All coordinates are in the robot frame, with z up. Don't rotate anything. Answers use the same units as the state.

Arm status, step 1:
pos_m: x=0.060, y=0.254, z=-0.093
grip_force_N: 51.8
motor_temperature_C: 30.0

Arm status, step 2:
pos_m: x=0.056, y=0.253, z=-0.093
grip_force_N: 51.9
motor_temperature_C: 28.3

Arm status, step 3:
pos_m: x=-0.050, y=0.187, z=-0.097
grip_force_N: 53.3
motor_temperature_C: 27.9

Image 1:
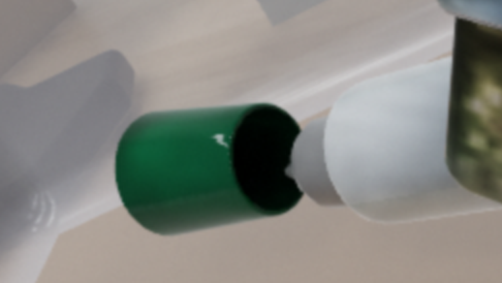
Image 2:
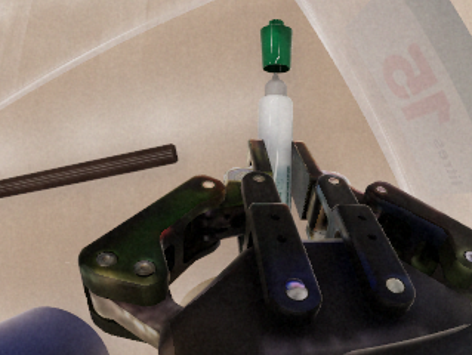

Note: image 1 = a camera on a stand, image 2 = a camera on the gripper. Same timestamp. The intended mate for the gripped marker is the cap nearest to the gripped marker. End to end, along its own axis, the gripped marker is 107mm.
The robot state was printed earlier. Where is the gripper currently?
x=-0.050, y=0.187, z=-0.097
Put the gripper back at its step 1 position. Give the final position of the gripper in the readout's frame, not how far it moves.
x=0.060, y=0.254, z=-0.093
